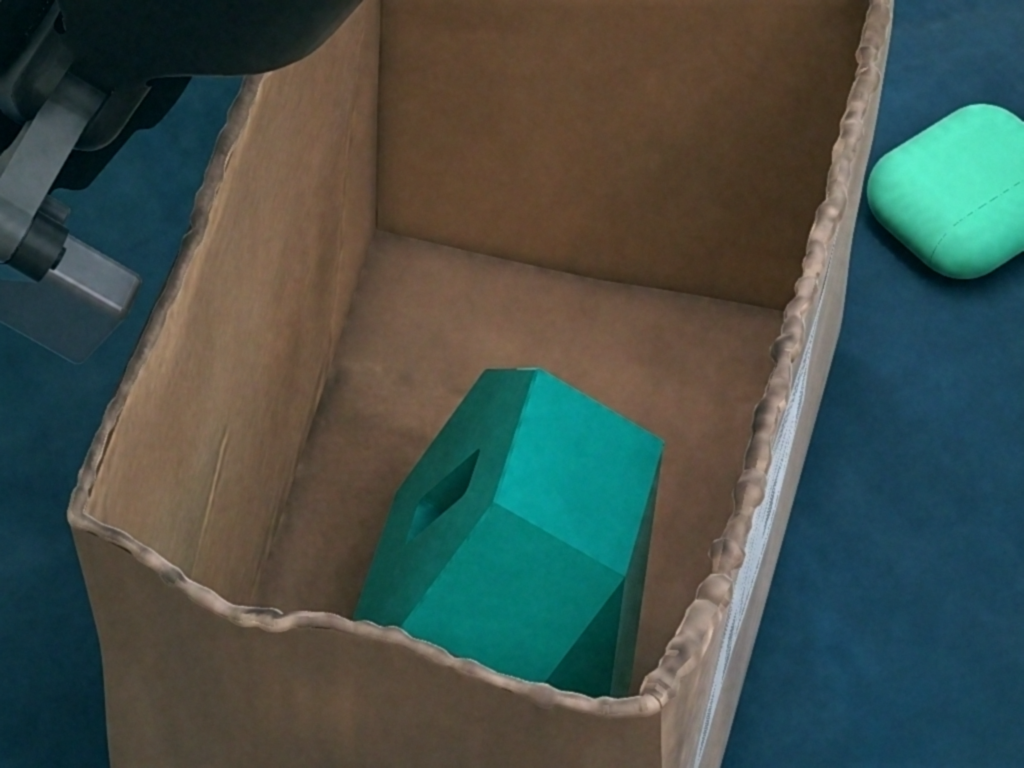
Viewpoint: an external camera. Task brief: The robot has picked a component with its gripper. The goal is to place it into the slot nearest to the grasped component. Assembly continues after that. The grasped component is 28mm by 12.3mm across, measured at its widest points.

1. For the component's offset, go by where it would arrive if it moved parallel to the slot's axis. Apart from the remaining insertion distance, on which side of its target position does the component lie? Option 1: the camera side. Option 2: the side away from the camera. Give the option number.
1

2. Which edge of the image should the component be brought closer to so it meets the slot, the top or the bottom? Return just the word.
top
